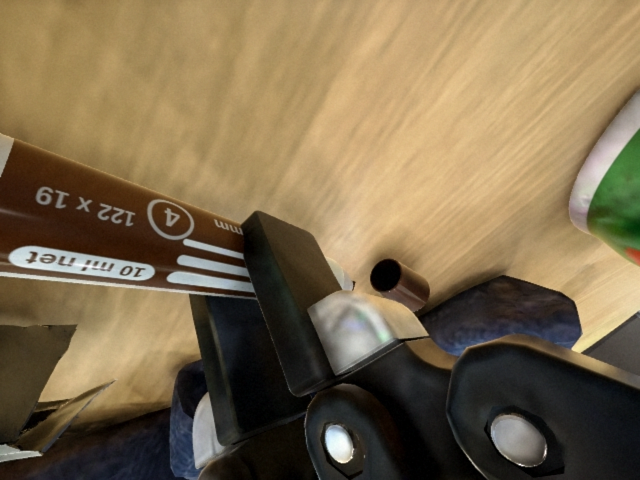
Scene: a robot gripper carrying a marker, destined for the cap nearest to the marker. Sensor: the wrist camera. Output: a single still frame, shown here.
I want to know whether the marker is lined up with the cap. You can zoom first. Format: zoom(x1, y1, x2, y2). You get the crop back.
zoom(310, 250, 420, 360)
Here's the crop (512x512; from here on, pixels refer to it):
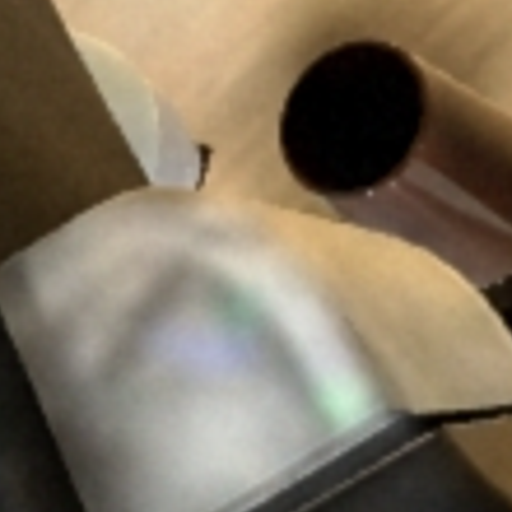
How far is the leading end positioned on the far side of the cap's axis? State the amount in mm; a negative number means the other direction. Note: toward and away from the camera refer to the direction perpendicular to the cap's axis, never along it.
3
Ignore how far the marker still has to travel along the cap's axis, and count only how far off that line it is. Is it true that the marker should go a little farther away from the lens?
No
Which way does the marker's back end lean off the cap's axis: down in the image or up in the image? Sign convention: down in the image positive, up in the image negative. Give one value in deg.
7
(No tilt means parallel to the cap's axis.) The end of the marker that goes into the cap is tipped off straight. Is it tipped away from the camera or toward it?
away
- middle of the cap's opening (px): (350, 116)
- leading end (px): (205, 169)
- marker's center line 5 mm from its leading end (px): (176, 162)
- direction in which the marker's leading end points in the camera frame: [0.58, 0.25, 0.77]
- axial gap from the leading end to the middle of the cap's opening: 10 mm
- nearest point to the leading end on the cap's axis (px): (289, 75)
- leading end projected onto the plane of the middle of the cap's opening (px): (270, 205)
